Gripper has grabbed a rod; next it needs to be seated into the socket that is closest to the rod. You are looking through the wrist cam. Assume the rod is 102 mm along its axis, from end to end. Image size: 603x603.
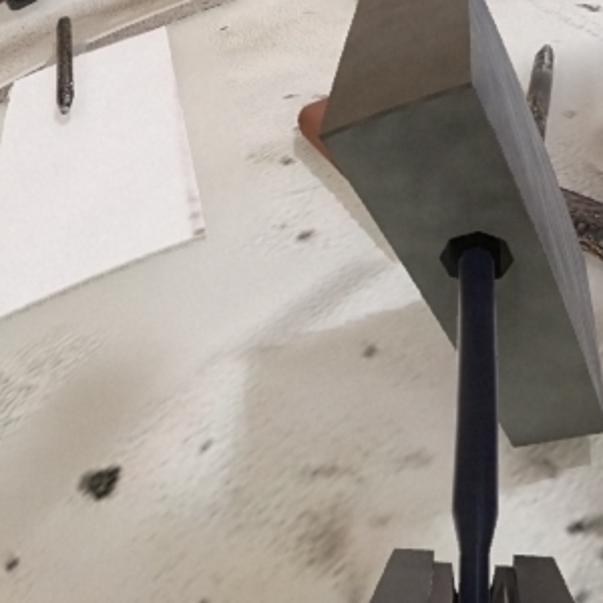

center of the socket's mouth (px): (476, 258)
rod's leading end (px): (476, 261)
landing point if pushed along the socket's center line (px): (476, 250)
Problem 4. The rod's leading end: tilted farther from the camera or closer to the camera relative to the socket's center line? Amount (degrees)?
farther, 7°
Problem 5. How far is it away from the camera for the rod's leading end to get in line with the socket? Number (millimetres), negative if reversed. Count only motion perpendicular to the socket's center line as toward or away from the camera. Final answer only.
+1.7
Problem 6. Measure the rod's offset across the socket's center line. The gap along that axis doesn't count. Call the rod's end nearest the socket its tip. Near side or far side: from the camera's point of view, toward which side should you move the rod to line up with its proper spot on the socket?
Far side
